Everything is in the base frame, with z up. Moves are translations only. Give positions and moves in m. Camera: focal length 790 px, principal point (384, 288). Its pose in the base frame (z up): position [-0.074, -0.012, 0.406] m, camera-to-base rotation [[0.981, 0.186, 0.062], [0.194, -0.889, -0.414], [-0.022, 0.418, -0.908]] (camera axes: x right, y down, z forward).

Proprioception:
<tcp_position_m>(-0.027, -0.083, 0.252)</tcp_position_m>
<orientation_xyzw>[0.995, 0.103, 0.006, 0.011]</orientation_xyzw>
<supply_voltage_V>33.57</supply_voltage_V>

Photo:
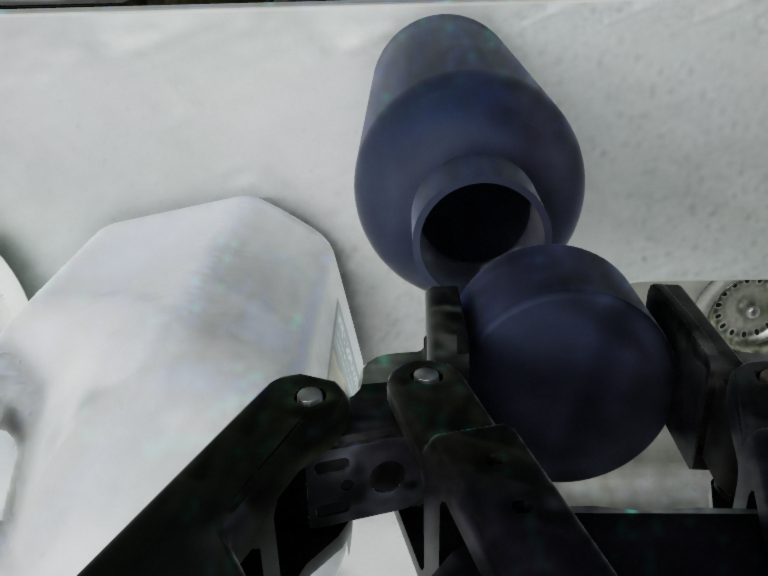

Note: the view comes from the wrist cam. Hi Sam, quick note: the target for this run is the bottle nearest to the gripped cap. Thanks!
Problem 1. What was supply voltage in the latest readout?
33.57 V
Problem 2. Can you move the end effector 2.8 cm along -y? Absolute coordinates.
(-0.027, -0.111, 0.252)
